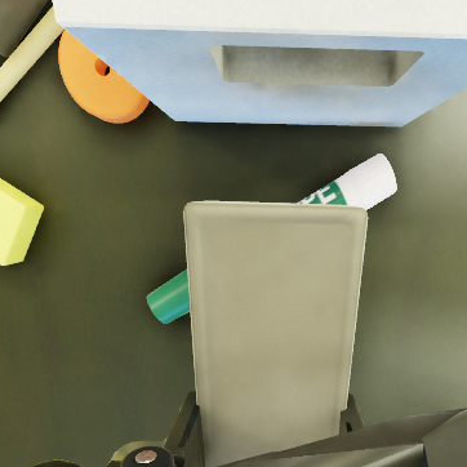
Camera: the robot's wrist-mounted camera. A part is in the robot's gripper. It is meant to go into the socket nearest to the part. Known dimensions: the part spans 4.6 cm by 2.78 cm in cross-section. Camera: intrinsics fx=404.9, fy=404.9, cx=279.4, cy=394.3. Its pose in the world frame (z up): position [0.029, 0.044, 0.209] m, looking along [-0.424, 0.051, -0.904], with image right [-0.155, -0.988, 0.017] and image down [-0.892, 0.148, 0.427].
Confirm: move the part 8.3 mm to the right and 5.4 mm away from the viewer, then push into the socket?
Yes. It's already straight, so go ahead.
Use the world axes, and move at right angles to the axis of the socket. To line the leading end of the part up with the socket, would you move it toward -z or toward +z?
-z
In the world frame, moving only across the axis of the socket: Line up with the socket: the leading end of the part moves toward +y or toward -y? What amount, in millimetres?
-y, 8.4 mm
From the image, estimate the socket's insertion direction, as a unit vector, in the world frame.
[0.98, -0.17, 0.00]
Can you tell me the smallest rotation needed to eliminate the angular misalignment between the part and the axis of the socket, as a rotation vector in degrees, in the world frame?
[0, 1, 0]
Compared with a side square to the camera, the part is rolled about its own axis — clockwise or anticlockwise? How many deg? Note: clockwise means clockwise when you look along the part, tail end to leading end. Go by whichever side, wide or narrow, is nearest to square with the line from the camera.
anticlockwise, 1 deg
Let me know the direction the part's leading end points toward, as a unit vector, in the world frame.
[0.98, -0.18, 0.01]
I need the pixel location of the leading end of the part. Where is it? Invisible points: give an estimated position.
(276,203)
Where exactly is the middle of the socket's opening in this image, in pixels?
(312,68)
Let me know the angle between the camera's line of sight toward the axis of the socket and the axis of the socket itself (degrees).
76 deg
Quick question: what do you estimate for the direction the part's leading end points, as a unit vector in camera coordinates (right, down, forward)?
[0.03, -0.90, -0.44]
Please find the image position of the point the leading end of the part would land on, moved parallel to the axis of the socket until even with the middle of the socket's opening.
(278,61)
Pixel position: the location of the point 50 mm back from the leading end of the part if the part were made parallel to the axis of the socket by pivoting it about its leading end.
(274,372)
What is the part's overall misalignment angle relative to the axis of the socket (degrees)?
1 deg
